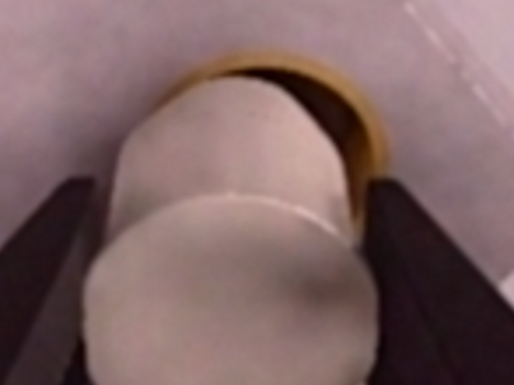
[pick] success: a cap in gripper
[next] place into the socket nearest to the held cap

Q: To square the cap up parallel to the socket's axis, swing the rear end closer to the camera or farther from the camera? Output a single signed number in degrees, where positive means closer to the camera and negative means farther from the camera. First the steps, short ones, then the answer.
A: If it were straight, the cap would be seen about 31° from end-on
It's seen about 30° from end-on
Its rear end leans 31 - 30 = 1° closer to the camera, so its leading end points farther from the camera
Answer: -1

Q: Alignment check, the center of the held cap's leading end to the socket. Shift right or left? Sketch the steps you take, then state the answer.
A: Leading end at (230, 180), socket at (262, 168)
Gap along the axis ≈ 2.3 mm
Pushed straight in, it lands at (230, 169)
Its miss has a component of 32.1 px left
Scale that way ≈ 9.13 px/mm
Offset = 32.1 / 9.13 = 3.5 mm
Answer: right
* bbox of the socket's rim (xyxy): [149, 66, 374, 263]
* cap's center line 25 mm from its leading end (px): (229, 322)
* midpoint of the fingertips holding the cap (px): (232, 225)
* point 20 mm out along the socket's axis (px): (268, 276)
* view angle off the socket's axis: 30°
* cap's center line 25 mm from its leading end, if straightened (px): (231, 325)
